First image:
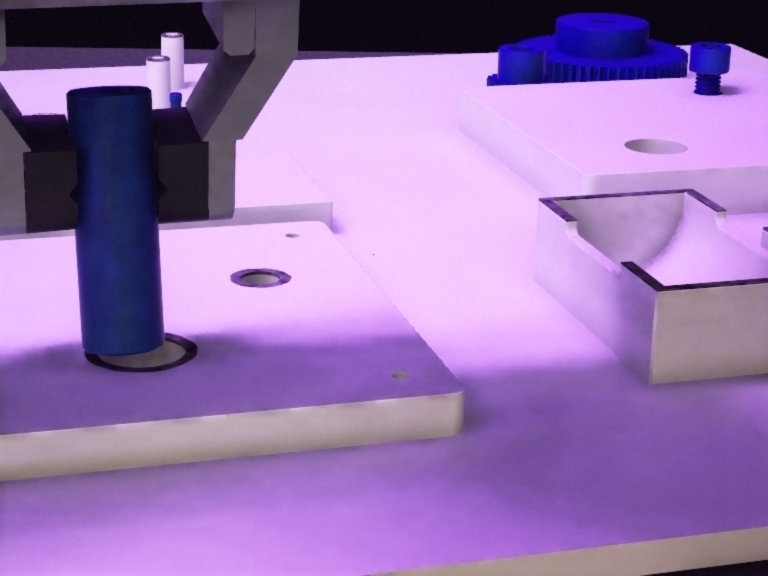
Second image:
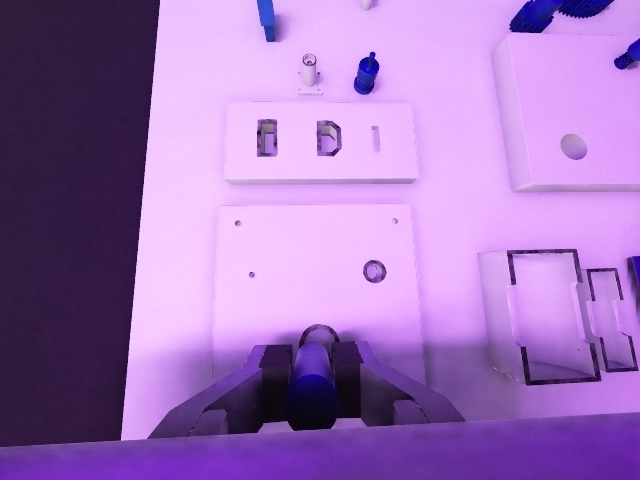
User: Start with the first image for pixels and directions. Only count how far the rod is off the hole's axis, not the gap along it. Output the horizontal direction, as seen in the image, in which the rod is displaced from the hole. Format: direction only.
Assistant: left
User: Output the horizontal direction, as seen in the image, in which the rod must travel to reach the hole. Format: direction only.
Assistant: right
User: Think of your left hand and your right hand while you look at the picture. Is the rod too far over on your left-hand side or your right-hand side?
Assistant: It's too far over on the left-hand side.
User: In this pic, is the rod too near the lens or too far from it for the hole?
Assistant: Too near
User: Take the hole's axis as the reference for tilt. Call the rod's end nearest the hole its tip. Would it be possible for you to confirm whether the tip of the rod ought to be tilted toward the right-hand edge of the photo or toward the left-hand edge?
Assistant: It ought to be tilted toward the left-hand edge.
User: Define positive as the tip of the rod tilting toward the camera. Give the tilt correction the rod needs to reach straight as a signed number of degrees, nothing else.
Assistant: -7
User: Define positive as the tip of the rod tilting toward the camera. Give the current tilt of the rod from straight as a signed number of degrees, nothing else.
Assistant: 7
